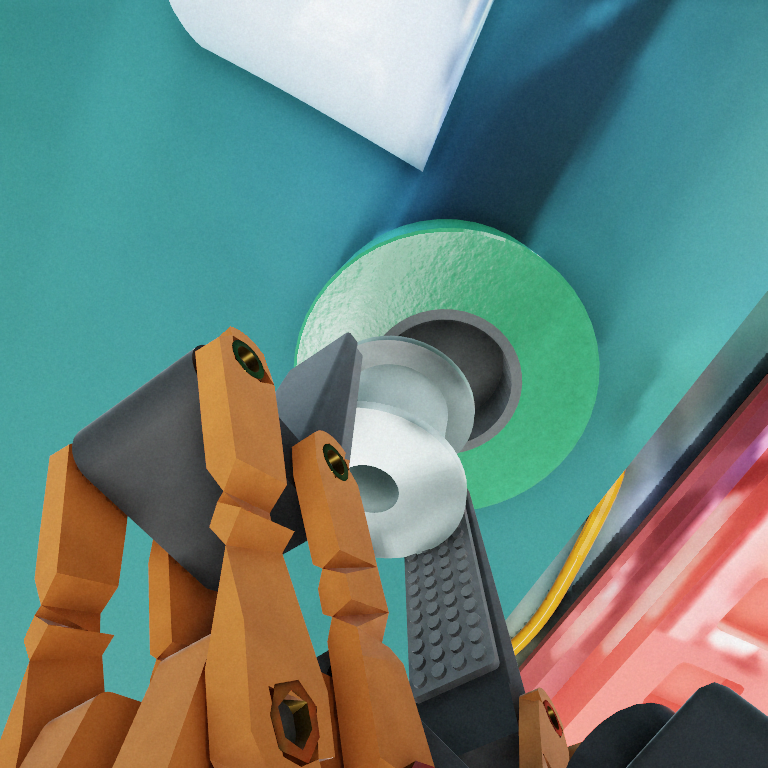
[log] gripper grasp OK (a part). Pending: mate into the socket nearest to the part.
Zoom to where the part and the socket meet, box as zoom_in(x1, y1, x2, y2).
zoom_in(300, 220, 640, 560)
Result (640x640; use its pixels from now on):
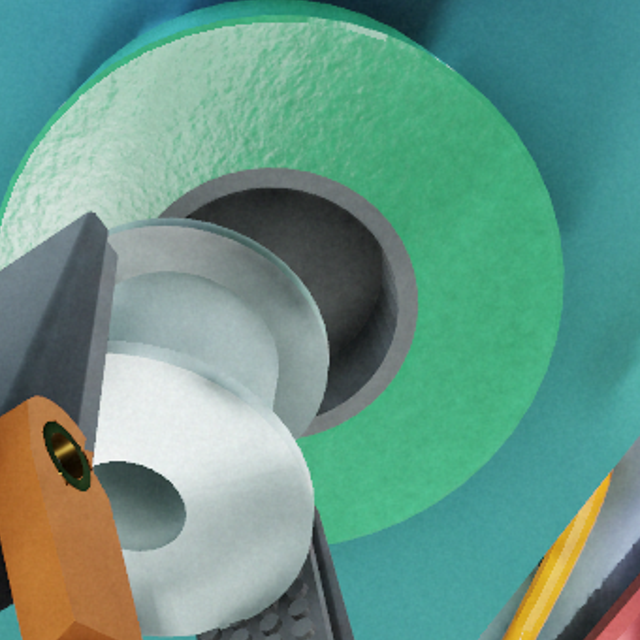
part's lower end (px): (180, 350)
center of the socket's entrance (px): (268, 311)
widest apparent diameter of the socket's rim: 257 px
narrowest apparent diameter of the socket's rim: 236 px
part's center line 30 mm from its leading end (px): (143, 462)
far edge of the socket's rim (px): (262, 424)
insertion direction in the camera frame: [0.08, -0.37, 0.93]
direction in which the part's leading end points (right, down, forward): [0.20, -0.50, 0.84]
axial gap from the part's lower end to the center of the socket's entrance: 32.2 mm
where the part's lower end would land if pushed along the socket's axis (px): (190, 285)
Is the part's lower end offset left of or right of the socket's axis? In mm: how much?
left, 15.8 mm
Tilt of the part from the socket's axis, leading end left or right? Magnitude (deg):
right, 7 degrees
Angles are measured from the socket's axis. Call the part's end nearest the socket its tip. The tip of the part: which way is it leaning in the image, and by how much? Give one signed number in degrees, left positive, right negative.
-7°
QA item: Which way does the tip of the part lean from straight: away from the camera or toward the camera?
The tip leans 9° toward the camera.
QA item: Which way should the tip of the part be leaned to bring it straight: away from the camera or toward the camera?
The tip should be leaned 9° away from the camera.
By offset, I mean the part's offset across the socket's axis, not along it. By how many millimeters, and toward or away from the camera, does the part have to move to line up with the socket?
5.0 mm away from the camera.
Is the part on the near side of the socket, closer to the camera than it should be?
Yes
